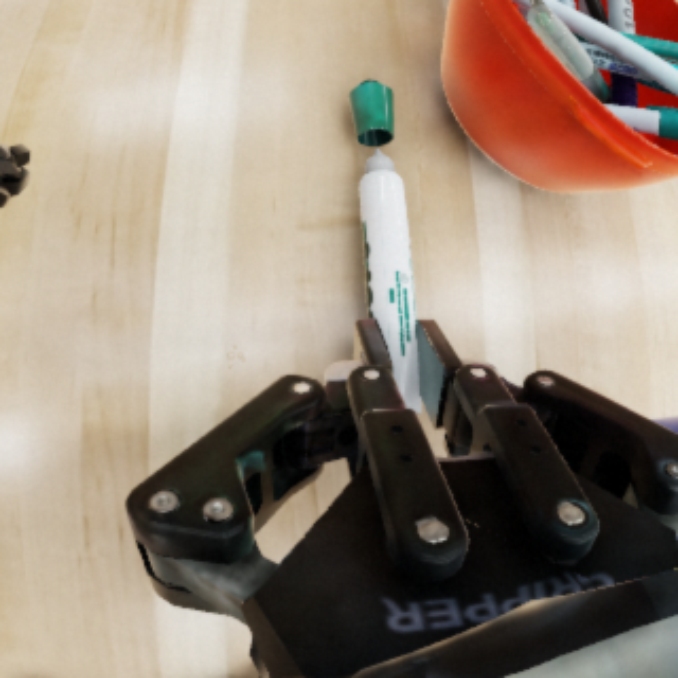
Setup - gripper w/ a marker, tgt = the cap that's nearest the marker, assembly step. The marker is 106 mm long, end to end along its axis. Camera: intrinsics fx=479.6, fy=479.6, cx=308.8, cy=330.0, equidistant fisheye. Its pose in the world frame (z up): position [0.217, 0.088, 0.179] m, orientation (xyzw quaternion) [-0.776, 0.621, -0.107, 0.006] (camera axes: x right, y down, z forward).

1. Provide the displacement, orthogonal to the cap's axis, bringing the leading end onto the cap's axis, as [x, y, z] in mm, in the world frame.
[-0.2, 0.9, 1.8]

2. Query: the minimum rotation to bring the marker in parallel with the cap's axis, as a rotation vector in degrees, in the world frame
[1, -5, 1]

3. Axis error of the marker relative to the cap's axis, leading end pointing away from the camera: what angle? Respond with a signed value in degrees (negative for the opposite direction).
5

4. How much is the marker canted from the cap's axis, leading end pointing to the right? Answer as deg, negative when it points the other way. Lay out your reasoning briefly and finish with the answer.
Leading end at [377, 149]
50 mm back along its center line: [388, 262]
If it were straight, that would be at [387, 265]
The difference has a component of 0.6 px to the right
At about 2.67 px/mm, that's 0.6 / 2.67 = 0.2 mm
Its tail end leans asin(0.2 / 50) = 0° that way
Final answer: 0

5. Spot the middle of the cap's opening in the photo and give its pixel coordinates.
[375, 138]

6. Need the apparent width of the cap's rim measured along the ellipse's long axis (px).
34

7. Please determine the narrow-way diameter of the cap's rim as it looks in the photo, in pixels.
17

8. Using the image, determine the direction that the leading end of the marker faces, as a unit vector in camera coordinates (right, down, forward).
[-0.02, -0.98, 0.22]

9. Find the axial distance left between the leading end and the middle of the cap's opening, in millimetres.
4.2

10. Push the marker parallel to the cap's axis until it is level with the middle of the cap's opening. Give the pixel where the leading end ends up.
[376, 140]
